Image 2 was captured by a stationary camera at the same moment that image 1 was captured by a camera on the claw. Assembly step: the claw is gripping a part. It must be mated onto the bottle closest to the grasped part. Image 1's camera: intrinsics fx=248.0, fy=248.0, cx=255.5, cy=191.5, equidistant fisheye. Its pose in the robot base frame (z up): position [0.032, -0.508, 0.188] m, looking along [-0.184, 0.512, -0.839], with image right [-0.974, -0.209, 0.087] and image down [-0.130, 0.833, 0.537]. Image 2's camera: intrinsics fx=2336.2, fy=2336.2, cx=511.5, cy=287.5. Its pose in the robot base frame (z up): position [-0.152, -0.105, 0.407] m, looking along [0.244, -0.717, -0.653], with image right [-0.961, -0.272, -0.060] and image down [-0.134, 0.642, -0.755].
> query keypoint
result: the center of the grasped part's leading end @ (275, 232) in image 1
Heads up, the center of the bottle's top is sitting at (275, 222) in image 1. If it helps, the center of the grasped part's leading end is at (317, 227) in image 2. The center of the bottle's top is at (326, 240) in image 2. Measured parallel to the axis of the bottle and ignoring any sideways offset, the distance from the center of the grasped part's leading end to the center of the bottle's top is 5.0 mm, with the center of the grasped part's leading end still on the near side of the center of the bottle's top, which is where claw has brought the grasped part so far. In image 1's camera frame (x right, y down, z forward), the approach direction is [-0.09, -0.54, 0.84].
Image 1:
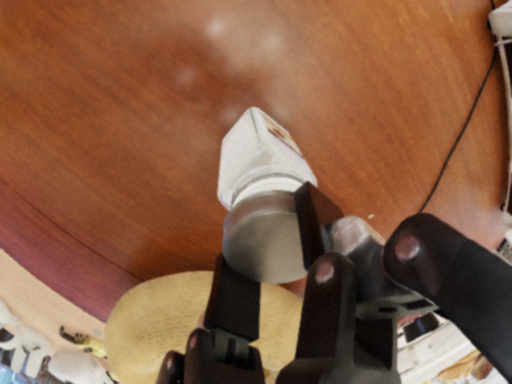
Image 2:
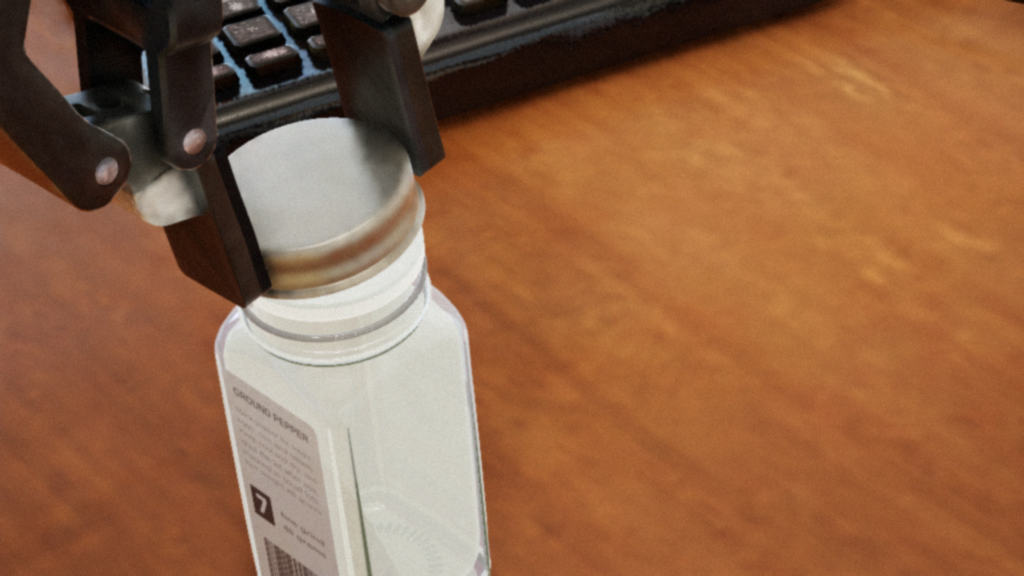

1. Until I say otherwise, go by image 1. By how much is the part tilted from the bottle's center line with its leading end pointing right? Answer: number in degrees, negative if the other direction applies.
7

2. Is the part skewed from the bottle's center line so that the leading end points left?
No

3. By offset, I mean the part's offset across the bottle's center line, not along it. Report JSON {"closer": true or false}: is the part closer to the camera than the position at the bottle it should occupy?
{"closer": false}

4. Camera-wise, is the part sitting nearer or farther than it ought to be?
farther
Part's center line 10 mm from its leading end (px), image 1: (276, 249)
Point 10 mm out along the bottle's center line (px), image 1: (279, 237)
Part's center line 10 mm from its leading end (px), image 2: (306, 189)
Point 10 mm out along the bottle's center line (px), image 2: (320, 202)
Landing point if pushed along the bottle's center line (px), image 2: (320, 246)
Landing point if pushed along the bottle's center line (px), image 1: (273, 225)
